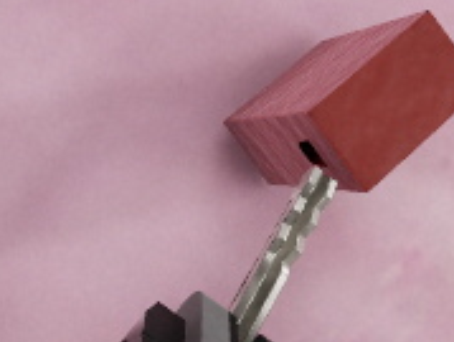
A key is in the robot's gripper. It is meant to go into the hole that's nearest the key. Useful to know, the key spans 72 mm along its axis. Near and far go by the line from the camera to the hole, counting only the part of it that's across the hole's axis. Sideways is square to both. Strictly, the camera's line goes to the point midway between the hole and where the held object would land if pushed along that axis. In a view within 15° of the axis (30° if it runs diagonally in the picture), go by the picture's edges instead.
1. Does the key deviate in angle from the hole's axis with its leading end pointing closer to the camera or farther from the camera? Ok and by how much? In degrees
Farther, 0.3°
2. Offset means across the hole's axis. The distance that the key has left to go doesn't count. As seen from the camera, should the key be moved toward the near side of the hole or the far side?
far
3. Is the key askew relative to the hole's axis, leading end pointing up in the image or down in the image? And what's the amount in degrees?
Up, 18.5°
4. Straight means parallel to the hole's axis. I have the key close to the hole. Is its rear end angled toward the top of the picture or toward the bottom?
Bottom
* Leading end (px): [322, 172]
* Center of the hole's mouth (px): [310, 153]
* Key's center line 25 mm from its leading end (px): [246, 308]
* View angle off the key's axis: 74.6°
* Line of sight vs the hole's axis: 73.7°
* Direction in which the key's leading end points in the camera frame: [0.51, -0.76, 0.41]
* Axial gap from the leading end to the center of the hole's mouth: 2.8 mm
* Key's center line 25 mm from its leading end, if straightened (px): [207, 273]
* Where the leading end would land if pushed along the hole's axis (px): [334, 161]
